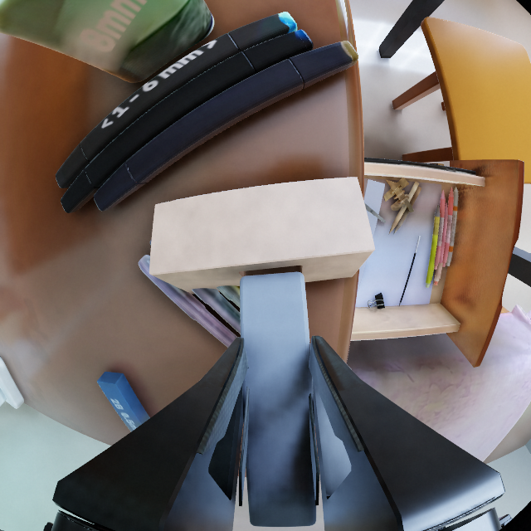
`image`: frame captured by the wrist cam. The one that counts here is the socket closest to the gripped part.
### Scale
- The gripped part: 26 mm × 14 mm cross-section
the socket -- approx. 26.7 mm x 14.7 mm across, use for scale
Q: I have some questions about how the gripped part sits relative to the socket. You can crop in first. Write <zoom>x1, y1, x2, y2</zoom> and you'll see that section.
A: <zoom>160, 230, 420, 490</zoom>
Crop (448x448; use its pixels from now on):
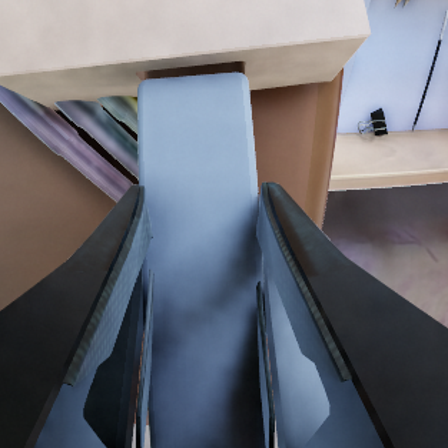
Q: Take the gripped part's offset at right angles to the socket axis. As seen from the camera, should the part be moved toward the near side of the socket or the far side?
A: far
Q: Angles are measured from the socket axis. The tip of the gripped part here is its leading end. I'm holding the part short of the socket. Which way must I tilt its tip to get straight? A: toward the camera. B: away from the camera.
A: A
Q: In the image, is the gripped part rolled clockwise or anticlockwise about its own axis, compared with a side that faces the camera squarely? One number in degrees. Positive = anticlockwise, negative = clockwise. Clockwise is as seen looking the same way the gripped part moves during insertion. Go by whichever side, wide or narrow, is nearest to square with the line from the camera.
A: 4
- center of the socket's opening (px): (192, 74)
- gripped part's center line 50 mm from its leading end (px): (204, 293)
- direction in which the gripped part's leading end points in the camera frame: [-0.04, -0.92, 0.38]
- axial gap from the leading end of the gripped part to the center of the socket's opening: 3.1 mm
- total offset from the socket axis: 2.3 mm
